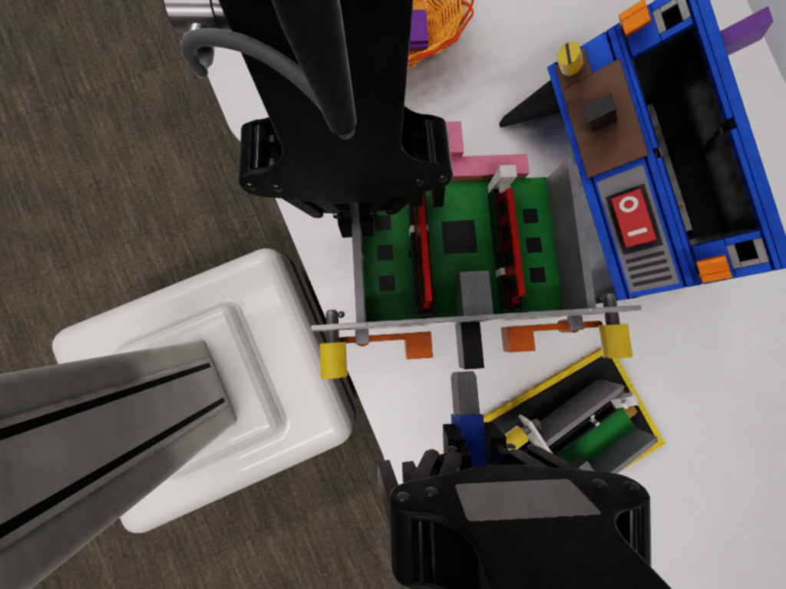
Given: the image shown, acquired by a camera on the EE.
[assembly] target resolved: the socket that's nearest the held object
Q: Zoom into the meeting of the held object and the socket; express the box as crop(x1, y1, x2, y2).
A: crop(370, 310, 540, 480)
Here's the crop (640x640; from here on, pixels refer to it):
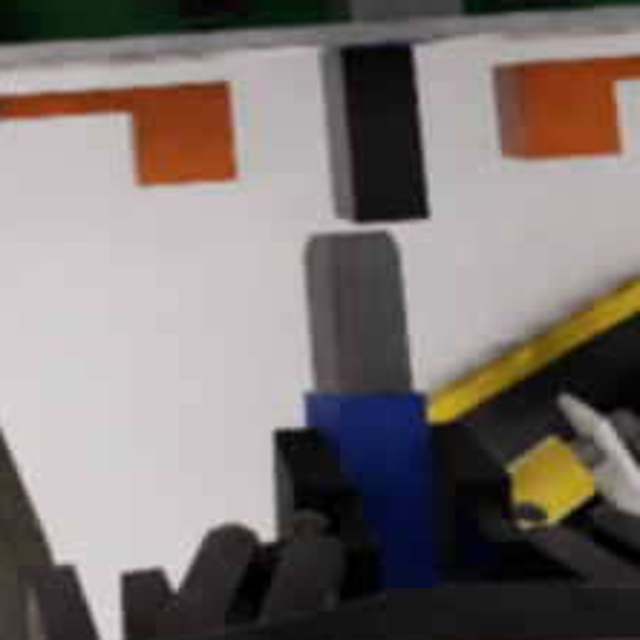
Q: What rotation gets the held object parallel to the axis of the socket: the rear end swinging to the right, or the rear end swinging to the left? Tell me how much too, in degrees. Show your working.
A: Leading end at (349, 232)
30 mm back along its center line: (367, 442)
If it were straight, that would be at (366, 437)
The difference has a component of 1.3 px to the right
At about 6.92 px/mm, that's 1.3 / 6.92 = 0.2 mm
Its rear end leans asin(0.2 / 30) = 0° that way
Final answer: 0°
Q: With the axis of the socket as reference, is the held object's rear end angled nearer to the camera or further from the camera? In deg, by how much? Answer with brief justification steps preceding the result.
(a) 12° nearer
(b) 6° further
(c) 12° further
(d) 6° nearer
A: If it were straight, the held object would be seen about 96° from end-on
It's seen about 90° from end-on
Its rear end leans 96 - 90 = 6° nearer to the camera, so its leading end points further from the camera
Final answer: d
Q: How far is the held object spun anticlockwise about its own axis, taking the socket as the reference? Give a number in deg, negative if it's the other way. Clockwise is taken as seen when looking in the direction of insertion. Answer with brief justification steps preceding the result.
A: Across its leading end, its midline runs from (315, 233) to (382, 230)
Matched to the socket, that would run from (313, 233) to (384, 230)
So it's rolled about 11° clockwise
Final answer: -11
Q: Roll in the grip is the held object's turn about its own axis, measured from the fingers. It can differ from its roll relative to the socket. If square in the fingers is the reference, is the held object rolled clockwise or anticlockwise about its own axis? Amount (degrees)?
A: clockwise, 13°
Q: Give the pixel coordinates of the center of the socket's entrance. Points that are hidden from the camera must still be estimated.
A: (397, 42)
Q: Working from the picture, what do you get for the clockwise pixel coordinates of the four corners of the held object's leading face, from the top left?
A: (304, 233), (326, 232), (394, 230), (370, 231)
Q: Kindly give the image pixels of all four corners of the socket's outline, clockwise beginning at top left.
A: (346, 46), (363, 43), (450, 38), (428, 41)
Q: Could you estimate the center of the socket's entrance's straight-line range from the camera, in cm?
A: 19.7 cm
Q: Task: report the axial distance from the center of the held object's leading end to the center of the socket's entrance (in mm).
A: 28.2 mm
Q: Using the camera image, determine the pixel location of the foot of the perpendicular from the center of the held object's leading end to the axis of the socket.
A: (414, 229)
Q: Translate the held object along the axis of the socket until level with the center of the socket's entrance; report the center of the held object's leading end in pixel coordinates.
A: (333, 46)
